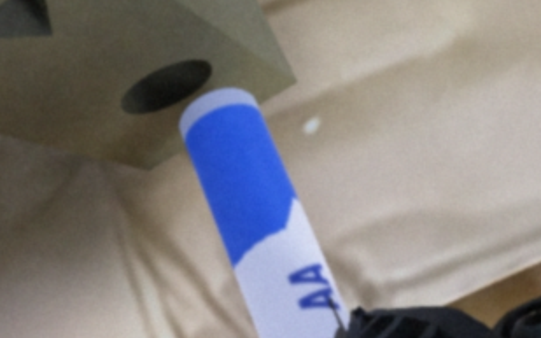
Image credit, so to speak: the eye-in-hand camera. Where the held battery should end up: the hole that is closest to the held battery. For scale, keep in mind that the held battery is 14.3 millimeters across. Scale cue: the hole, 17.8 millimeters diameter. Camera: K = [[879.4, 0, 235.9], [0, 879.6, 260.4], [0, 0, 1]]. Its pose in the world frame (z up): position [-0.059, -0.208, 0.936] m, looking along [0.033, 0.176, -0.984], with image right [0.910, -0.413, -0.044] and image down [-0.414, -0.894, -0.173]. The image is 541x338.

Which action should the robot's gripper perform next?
Tilt the held battery's back end 3° right and 15° to the far side, pivoting on its leading end. Shift the held battery 6 mm left. Then push it straight in.
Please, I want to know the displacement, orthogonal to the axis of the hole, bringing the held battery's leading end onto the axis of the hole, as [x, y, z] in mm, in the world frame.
[-6.2, 0.0, -0.3]
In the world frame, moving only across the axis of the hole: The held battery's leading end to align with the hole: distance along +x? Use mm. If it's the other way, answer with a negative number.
-6
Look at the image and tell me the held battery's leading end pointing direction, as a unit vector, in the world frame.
[0.07, 0.97, -0.25]
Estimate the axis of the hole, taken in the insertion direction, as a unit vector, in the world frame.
[0.00, 1.00, 0.00]
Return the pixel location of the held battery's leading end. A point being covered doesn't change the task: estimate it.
(216, 111)
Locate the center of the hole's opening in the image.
(166, 88)
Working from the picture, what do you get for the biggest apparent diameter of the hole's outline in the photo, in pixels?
99 px
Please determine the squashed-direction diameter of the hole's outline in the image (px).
38 px
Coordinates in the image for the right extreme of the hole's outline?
(211, 66)
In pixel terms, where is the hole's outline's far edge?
(175, 104)
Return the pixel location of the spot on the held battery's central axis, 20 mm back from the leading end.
(253, 204)
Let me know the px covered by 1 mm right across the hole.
5.6
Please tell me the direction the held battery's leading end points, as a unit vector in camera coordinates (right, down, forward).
[-0.33, -0.85, 0.42]
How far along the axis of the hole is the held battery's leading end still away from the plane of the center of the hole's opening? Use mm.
8 mm
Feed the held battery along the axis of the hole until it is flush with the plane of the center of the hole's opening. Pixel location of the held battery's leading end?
(198, 73)
